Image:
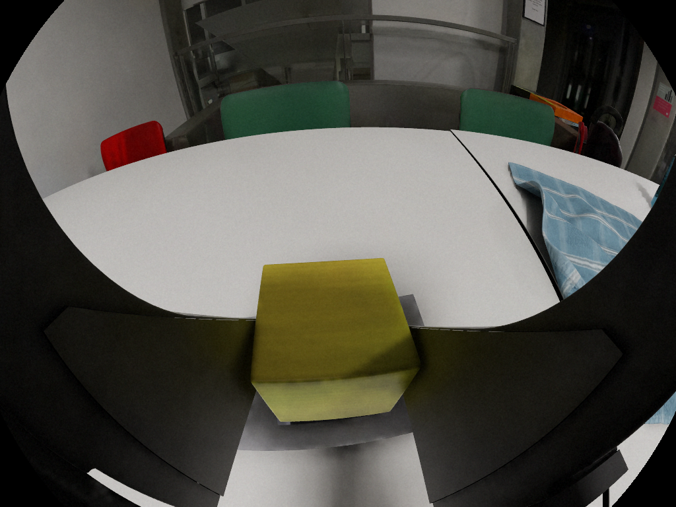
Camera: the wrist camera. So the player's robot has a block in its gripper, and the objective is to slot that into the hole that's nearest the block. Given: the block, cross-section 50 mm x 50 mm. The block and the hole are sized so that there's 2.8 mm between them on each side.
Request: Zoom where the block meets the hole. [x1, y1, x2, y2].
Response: [220, 280, 420, 480]
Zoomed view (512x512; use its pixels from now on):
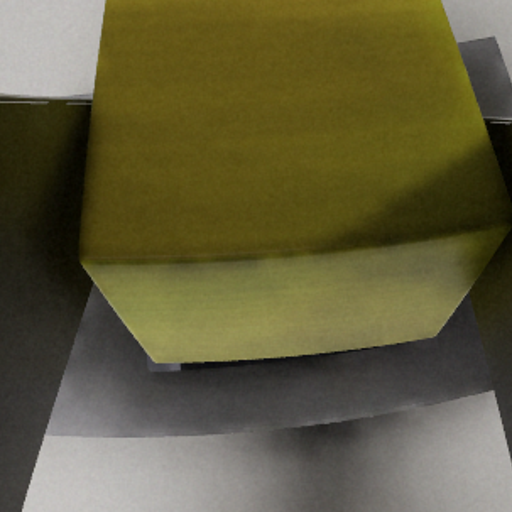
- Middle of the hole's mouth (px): [273, 230]
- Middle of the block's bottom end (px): [282, 233]
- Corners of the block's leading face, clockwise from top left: [154, 133], [387, 116], [437, 337], [152, 364]
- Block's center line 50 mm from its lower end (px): [281, 75]
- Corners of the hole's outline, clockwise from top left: [139, 127], [380, 95], [434, 336], [148, 372]
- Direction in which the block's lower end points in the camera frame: [-0.02, 0.77, 0.64]
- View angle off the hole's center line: 18°
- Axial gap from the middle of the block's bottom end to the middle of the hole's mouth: 8.9 mm
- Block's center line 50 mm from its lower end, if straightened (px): [249, 119]
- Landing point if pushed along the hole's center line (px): [286, 245]

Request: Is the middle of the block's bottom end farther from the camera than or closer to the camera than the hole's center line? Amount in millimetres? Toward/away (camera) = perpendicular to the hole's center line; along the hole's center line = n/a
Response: Closer, 4.0 mm

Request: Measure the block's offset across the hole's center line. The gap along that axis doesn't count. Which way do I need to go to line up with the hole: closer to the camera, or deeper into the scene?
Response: Deeper into the scene.

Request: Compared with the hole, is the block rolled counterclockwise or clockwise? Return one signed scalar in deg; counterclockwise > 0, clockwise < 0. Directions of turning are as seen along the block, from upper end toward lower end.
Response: -1

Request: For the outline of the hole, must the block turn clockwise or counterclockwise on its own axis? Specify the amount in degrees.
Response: Counterclockwise, 1°

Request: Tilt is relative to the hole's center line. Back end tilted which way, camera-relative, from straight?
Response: Away from the camera.

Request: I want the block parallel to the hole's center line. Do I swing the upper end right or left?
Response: Left

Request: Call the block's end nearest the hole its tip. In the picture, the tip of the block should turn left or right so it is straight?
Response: right
